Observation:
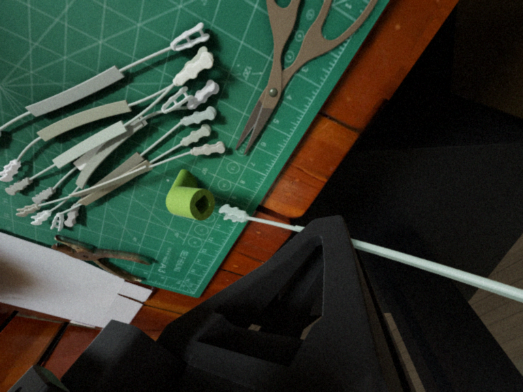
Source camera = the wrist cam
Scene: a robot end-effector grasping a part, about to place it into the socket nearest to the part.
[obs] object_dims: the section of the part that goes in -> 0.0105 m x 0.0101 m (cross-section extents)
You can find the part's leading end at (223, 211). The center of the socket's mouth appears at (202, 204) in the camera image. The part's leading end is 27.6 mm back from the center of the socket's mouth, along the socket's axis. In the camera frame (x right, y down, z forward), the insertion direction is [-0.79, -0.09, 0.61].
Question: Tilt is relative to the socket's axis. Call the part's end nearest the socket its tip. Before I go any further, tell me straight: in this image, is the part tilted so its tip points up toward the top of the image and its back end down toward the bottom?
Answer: Yes
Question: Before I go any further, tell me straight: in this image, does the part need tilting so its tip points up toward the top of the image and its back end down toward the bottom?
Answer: No
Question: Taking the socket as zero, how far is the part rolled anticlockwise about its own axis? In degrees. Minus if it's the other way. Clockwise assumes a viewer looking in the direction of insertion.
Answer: 1
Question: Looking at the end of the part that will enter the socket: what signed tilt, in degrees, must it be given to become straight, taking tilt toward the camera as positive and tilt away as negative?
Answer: 11°
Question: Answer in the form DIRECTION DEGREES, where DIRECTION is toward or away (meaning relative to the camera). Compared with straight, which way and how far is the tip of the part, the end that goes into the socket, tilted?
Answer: away 11
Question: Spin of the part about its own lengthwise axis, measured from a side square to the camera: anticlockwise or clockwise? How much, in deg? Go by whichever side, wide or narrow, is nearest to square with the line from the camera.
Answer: Clockwise, 34 degrees
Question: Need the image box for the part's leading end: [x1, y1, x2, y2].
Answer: [217, 204, 228, 217]
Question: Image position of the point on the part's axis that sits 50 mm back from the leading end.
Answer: (263, 224)
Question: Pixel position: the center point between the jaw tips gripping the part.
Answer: (333, 228)
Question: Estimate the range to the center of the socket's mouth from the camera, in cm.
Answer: 22.4 cm
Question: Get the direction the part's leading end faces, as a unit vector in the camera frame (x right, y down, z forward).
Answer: [-0.65, -0.13, 0.75]
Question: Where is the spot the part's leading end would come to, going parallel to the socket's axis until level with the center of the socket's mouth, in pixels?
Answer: (202, 207)
